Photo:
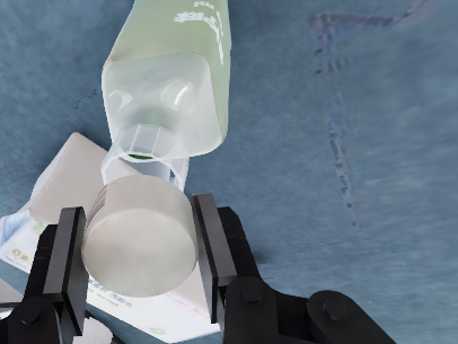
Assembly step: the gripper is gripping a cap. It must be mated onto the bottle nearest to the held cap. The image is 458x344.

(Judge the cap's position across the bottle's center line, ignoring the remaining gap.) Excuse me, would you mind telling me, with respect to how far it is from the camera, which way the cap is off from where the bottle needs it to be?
Too far from the camera
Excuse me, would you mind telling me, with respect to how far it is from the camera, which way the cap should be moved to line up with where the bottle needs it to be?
Nearer the camera
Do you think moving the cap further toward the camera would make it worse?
No
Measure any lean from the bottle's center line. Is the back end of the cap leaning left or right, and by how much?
Right, 9°
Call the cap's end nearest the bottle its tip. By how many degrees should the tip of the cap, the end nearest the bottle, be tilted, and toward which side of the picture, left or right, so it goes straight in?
9° to the right
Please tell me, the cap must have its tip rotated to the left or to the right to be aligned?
To the right.
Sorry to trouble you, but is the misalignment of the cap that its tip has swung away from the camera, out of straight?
Yes
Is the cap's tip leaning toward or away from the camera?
It's leaning away from the camera.
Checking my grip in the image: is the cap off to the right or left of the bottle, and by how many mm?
Right, 4 mm
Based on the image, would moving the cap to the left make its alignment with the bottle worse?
No
